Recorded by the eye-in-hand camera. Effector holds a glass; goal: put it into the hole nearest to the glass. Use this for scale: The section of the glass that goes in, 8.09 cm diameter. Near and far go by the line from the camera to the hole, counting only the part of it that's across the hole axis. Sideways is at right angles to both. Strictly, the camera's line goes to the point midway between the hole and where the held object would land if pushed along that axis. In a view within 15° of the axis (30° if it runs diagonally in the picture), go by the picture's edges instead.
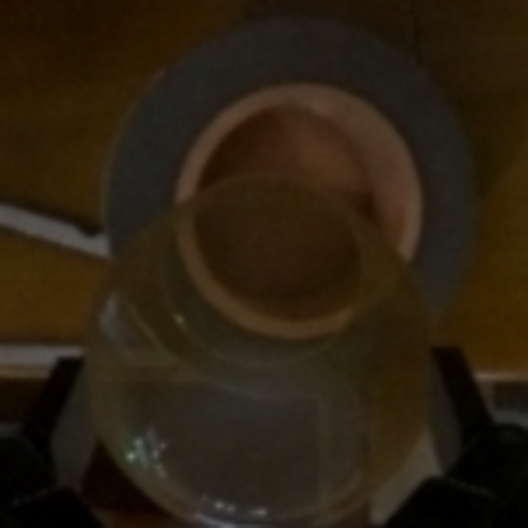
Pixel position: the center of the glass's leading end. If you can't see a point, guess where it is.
(263, 272)
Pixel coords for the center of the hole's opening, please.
(303, 213)
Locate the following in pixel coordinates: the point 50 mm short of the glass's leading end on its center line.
(260, 333)
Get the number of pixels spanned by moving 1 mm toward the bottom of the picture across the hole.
2.6
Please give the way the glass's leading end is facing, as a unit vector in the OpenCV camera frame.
[-0.01, -0.30, 0.95]
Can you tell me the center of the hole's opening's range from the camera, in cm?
30.0 cm
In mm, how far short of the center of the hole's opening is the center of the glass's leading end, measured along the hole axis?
Can't tell exactly from this far: probably 17 to 48 mm. A closer look would settle it.
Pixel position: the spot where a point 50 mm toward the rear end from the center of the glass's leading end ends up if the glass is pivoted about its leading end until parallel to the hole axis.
(303, 304)
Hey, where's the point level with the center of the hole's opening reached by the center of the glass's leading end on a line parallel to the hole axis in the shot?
(242, 256)
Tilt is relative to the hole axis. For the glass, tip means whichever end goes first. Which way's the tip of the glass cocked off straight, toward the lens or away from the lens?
Away
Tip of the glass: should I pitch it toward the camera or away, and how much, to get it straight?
Toward, 7°
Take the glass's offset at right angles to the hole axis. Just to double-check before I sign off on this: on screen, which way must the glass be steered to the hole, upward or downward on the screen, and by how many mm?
Upward, 25.4 mm
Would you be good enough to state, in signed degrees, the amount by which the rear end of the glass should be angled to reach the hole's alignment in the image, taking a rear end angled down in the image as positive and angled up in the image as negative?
-15°
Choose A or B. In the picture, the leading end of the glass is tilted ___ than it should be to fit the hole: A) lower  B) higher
B
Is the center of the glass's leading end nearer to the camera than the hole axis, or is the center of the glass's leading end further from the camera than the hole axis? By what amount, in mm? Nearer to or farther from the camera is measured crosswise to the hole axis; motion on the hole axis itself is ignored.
Nearer, 12.7 mm
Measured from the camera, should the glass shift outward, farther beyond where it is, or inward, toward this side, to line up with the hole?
Outward
